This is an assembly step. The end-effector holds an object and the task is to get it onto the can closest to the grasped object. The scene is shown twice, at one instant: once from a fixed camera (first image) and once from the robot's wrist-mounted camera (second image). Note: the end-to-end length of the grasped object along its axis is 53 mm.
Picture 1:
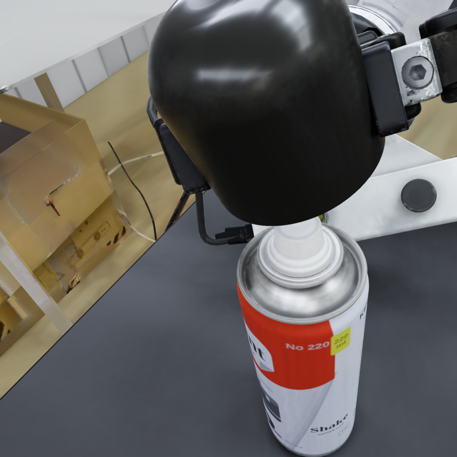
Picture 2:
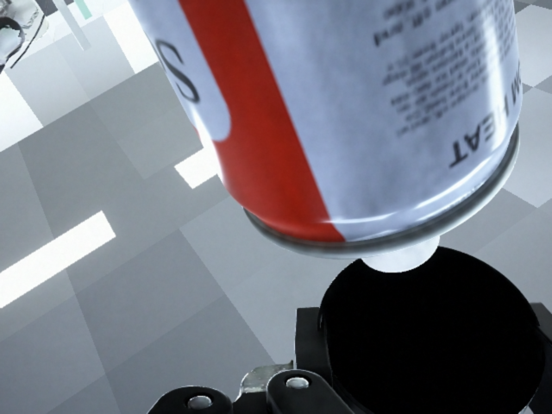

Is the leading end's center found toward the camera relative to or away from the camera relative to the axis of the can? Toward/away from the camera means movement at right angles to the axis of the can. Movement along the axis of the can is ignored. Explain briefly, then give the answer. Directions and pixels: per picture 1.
Leading end at [294, 155], can at [297, 223]
Gap along the axis ≈ 31.4 mm
Pushed straight on, it lands at [299, 226]
Its miss has a component of 3.1 px toward the camera
Scale that way ≈ 2.05 px/mm
Offset = 3.1 / 2.05 = 1.5 mm
=> Toward
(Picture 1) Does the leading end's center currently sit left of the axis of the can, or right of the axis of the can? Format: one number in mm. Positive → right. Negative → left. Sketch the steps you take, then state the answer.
Leading end at [294, 155], can at [297, 223]
Gap along the axis ≈ 31.4 mm
Pushed straight on, it lands at [299, 226]
Its miss has a component of 1.4 px right
Scale that way ≈ 2.88 px/mm
Offset = 1.4 / 2.88 = 0.5 mm
=> 0.5
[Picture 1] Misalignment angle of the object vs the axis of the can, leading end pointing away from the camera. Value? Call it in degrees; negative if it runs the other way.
5
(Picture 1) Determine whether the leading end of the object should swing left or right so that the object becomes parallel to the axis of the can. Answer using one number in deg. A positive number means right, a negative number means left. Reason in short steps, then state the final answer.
Leading end at [294, 155]
30 mm back along its center line: [255, 75]
If it were straight, that would be at [289, 61]
The difference has a component of 34.3 px left
At about 3.94 px/mm, that's 34.3 / 3.94 = 8.7 mm
Its tail end leans asin(8.7 / 30) = 17° that way, so its leading end points right
=> -17
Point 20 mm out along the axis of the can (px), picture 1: [294, 180]
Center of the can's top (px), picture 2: [399, 243]
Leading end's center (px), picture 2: [428, 328]
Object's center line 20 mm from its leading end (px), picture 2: [418, 370]
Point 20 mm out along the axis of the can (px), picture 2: [417, 304]
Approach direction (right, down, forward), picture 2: [-0.33, -0.71, -0.62]
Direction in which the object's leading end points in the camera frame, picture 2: [-0.05, -0.69, -0.73]
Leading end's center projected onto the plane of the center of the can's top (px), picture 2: [400, 237]
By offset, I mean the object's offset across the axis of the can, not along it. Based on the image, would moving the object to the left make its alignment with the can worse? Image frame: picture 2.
No
